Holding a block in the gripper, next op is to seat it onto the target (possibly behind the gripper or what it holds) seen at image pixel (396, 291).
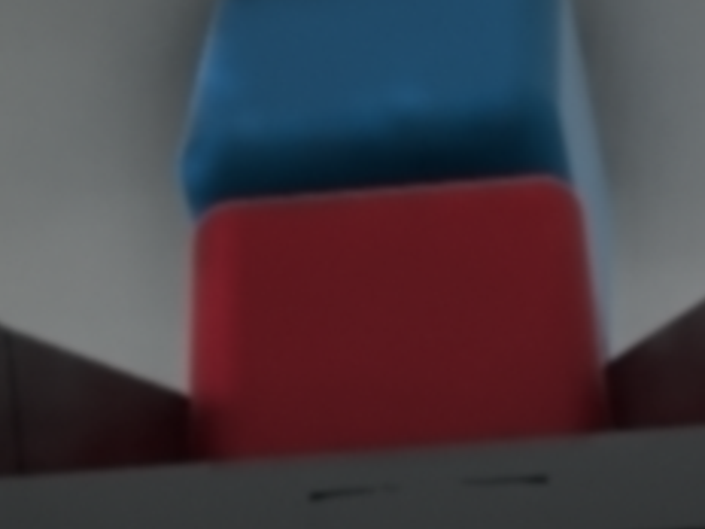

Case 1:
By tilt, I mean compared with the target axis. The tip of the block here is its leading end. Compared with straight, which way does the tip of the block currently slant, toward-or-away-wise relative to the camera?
Toward the camera
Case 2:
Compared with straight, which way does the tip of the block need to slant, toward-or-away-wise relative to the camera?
Away from the camera
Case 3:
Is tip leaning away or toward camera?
toward
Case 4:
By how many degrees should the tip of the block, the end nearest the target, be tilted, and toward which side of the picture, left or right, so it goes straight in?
7° to the right
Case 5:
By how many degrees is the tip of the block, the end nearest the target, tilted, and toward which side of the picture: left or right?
7° to the left
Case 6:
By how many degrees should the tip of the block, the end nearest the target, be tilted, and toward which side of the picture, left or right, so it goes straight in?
7° to the right
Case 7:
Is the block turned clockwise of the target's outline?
Yes.
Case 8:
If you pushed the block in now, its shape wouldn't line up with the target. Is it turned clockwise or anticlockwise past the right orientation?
It's turned clockwise past it.
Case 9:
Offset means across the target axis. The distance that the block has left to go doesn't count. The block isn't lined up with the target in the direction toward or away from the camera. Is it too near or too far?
Too near
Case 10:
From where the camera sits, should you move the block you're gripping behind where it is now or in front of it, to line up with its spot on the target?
Behind
